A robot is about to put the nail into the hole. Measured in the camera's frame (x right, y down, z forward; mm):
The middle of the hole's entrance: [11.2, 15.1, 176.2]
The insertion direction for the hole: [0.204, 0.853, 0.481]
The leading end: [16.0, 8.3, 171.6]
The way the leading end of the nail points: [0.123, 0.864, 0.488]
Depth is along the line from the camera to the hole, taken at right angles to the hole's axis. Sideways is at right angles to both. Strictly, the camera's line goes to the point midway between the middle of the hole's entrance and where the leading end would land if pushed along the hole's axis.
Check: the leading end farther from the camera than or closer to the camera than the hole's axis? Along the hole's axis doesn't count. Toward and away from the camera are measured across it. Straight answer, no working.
closer
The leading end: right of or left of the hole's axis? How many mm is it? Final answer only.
right, 6 mm
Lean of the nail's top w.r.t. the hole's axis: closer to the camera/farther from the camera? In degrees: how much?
0°
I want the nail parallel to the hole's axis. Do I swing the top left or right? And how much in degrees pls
left, 5°
